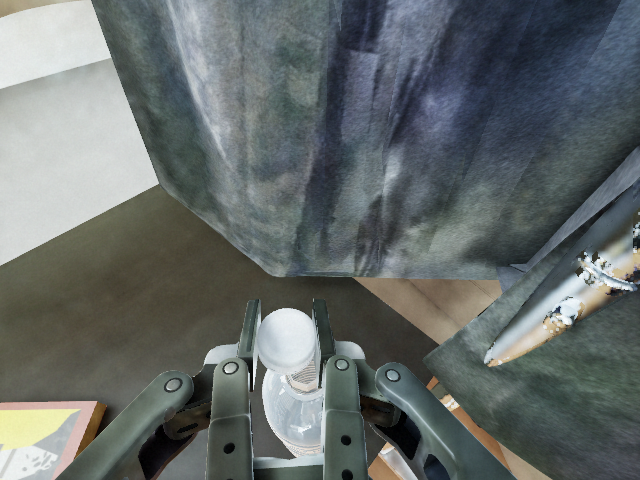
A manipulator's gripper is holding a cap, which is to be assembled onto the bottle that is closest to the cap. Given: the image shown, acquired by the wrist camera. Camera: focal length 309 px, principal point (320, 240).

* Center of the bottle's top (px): (305, 365)
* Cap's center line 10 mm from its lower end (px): (287, 336)
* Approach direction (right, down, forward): [0.02, 0.63, 0.77]

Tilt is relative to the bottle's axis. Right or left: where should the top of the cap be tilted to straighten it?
left
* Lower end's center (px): (286, 344)
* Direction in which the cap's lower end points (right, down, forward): [-0.11, 0.63, 0.77]

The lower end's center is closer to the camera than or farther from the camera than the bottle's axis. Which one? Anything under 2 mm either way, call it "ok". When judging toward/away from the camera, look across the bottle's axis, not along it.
Farther

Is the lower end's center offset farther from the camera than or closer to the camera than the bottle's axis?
Farther
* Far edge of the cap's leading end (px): (281, 318)
